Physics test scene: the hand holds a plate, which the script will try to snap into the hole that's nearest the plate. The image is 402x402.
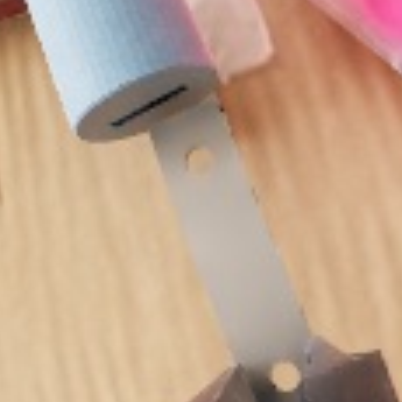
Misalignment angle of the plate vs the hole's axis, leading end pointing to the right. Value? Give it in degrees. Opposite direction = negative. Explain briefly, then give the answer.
Leading end at [181, 113]
50 mm back along its center line: [271, 343]
If it were straight, that would be at [287, 336]
The difference has a component of 17.6 px to the left
At about 5.18 px/mm, that's 17.6 / 5.18 = 3.4 mm
Its tail end leans asin(3.4 / 50) = 4° that way, so its leading end points to the right
Answer: 4
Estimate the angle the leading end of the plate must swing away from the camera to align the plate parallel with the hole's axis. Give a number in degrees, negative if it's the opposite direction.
-2
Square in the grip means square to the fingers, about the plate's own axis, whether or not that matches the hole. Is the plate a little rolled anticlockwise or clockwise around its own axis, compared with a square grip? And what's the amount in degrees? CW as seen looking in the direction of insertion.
anticlockwise, 3°
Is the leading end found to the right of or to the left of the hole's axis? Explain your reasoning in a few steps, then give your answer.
Leading end at [181, 113], hole at [148, 106]
Gap along the axis ≈ 3.5 mm
Pushed straight in, it lands at [175, 98]
Its miss has a component of 27.8 px to the right
Scale that way ≈ 4.81 px/mm
Offset = 27.8 / 4.81 = 5.8 mm
Answer: right
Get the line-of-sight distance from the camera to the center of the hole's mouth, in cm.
14.6 cm
